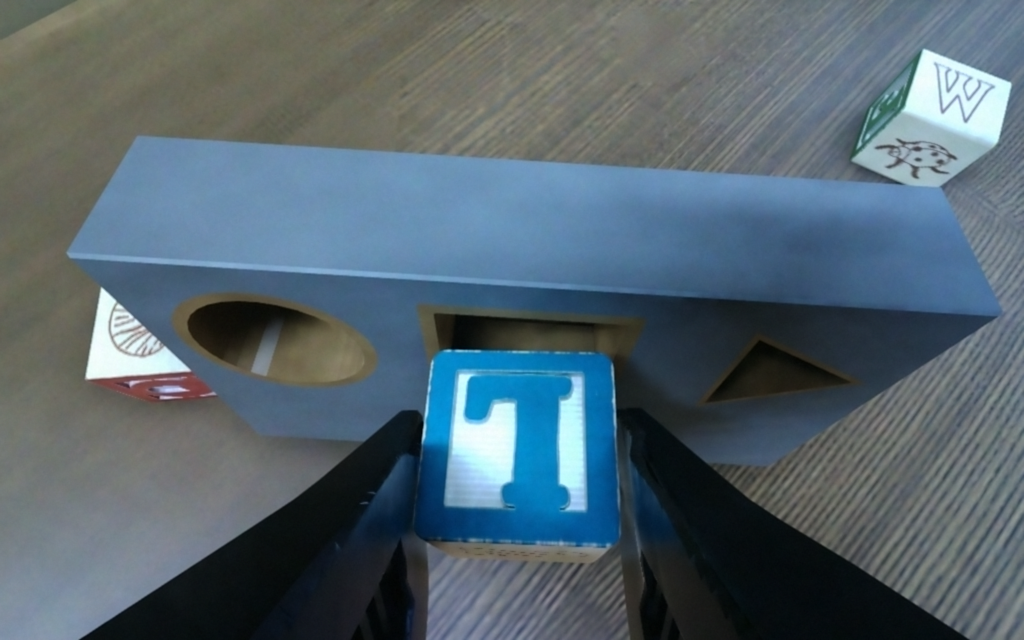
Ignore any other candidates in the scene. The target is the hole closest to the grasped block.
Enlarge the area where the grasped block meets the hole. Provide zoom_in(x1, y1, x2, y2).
zoom_in(380, 250, 720, 590)
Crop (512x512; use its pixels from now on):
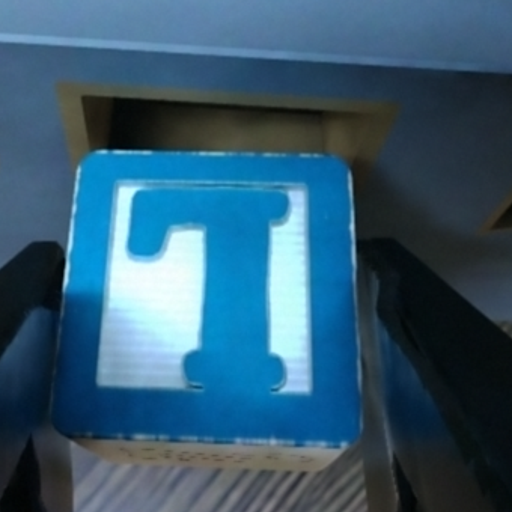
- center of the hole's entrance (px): (218, 169)
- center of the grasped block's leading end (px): (217, 199)
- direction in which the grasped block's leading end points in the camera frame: [0.04, -0.88, 0.47]
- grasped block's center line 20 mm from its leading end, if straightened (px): (210, 358)
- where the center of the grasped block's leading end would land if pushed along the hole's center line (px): (217, 183)
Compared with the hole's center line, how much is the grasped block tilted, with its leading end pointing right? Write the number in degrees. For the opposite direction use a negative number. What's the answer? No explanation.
-1
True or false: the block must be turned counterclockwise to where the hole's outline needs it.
False
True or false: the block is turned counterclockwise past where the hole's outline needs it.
True
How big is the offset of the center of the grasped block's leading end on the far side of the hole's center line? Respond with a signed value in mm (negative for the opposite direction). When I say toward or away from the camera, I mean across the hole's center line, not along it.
+4.1
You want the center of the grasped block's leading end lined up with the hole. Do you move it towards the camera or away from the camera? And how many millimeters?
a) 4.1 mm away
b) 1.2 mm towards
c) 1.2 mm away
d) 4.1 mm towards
d
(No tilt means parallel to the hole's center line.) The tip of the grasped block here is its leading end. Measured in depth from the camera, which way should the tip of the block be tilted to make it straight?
Away from the camera
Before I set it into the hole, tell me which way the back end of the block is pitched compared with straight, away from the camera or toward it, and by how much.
Away from the camera by 3°
